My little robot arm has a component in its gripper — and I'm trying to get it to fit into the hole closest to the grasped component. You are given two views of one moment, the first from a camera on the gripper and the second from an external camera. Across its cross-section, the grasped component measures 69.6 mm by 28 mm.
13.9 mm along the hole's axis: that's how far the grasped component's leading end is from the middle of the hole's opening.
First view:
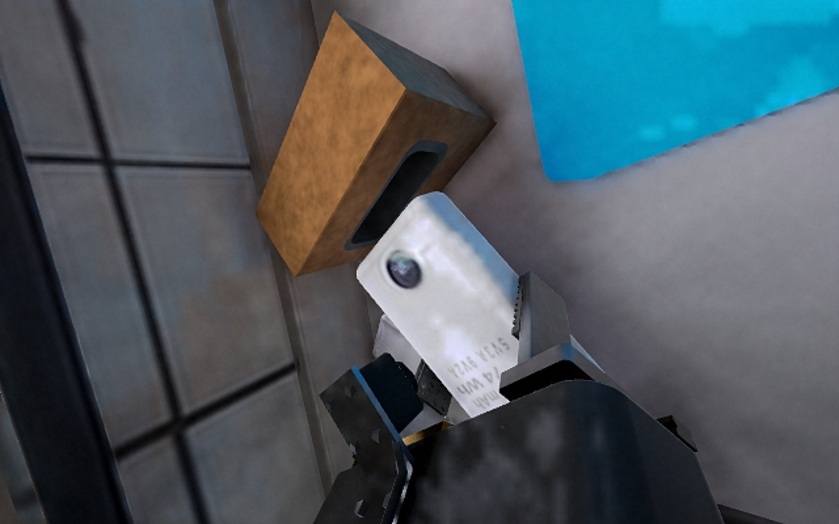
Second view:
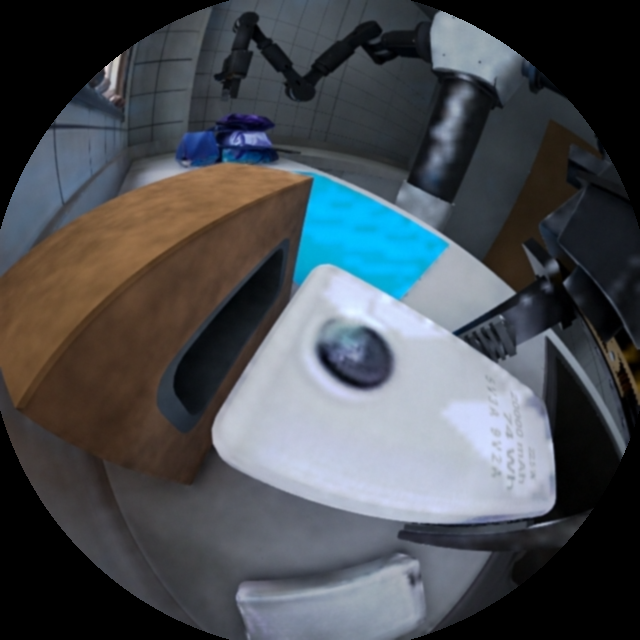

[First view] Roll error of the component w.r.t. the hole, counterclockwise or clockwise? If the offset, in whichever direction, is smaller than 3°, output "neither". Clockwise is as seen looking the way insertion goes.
neither

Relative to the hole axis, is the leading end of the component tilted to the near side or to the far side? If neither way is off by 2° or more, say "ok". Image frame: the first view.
Near side

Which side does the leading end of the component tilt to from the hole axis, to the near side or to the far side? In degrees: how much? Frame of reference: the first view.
8° to the near side

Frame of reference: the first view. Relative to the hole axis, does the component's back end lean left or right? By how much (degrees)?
3° right

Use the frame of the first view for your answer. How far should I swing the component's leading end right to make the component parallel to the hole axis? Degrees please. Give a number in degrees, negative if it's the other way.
3

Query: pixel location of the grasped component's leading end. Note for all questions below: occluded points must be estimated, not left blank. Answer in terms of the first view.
x=392, y=231

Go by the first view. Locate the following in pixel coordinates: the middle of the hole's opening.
x=393, y=201

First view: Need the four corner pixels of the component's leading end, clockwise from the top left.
x=413, y=195, x=435, y=188, x=376, y=258, x=353, y=270

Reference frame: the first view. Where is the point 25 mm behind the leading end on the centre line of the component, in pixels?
x=421, y=266

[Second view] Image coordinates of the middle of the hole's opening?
x=241, y=320

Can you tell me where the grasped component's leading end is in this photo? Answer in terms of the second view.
x=267, y=341

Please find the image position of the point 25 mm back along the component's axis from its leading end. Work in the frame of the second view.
x=344, y=380

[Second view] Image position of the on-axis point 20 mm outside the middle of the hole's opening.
x=294, y=341

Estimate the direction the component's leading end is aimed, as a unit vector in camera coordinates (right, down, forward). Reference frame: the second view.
[-0.89, -0.46, -0.03]

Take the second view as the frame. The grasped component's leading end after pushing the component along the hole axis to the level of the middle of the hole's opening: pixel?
x=227, y=324

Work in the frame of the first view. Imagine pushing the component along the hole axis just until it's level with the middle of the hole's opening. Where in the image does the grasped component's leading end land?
x=378, y=213
